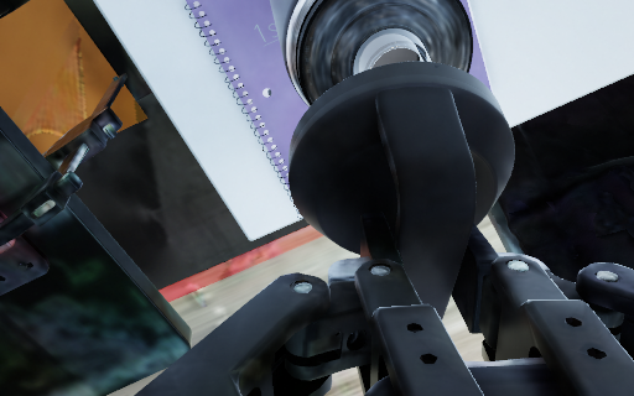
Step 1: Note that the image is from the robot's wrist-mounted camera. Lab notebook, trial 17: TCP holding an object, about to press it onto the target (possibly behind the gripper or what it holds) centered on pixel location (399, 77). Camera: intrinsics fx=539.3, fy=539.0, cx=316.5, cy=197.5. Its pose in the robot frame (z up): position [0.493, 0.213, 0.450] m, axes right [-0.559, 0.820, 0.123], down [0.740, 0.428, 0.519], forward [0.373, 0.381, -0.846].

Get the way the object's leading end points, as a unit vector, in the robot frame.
[-0.24, -0.09, -0.97]
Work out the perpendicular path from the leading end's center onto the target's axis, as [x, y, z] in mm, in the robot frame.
[-18.7, -2.7, 0.0]
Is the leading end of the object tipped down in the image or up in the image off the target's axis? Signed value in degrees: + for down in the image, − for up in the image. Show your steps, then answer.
Leading end at [395, 154]
50 mm back along its center line: [422, 266]
If it were straight, that would be at [439, 234]
The difference has a component of 35.1 px down in the image
At about 2.82 px/mm, that's 35.1 / 2.82 = 12.4 mm
Its tail end leans asin(12.4 / 50) = 14° that way, so its leading end points up in the image
Answer: -14
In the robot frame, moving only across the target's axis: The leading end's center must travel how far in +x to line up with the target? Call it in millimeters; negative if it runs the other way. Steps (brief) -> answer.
Move right ≈ 8.4 mm, along [-0.56, 0.83, 0.00]
Move down in the image ≈ -17.0 mm, along [0.83, 0.56, 0.00]
x: 8.4 × -0.56 + -17.0 × 0.83 = -18.8 mm
Answer: -18.8
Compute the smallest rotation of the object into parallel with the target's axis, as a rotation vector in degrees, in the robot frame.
[5, -14, 0]
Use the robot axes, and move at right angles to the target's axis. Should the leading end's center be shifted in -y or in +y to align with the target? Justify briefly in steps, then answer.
Move right ≈ 8.4 mm, along [-0.56, 0.83, 0.00]
Move down in the image ≈ -17.0 mm, along [0.83, 0.56, 0.00]
y: 8.4 × 0.83 + -17.0 × 0.56 = -2.5 mm
Answer: -y
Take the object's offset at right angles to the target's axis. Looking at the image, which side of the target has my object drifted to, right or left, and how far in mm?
Left, 8.4 mm
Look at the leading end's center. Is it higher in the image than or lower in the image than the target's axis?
lower
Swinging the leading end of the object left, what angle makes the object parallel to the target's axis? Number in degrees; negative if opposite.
+4
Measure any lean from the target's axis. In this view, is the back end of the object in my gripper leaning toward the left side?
Yes
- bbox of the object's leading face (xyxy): [289, 61, 504, 224]
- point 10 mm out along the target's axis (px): [405, 85]
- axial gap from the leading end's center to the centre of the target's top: 32.8 mm
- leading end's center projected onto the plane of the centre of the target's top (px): [375, 118]
